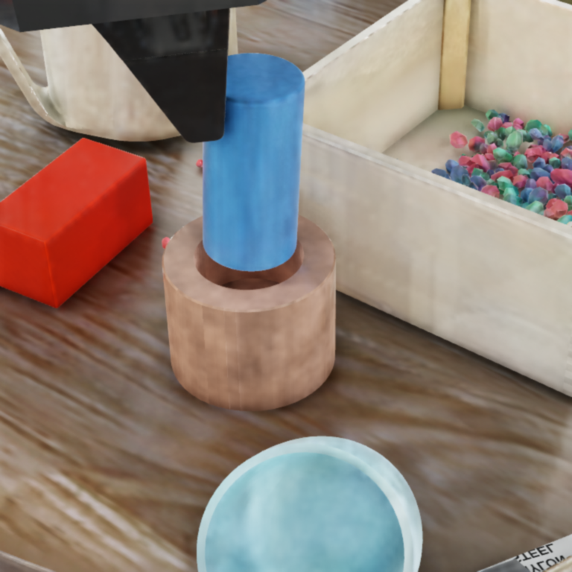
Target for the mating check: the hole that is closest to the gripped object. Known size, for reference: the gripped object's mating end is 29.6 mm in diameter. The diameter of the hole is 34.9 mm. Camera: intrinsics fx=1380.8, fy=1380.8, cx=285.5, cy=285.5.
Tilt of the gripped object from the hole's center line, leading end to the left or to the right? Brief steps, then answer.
Leading end at (249, 244)
50 mm back along its center line: (254, 106)
If it were straight, that would be at (243, 107)
The difference has a component of 10.4 px to the right
At about 3.42 px/mm, that's 10.4 / 3.42 = 3.0 mm
Its upper end leans asin(3.0 / 50) = 3° that way, so its leading end points to the left
=> Left
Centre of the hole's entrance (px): (248, 255)
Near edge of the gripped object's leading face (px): (250, 272)
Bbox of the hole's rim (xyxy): [194, 223, 303, 289]
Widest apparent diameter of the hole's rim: 110 px
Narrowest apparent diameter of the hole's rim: 66 px
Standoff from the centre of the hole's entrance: 4.4 mm
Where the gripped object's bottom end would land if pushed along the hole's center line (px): (250, 255)
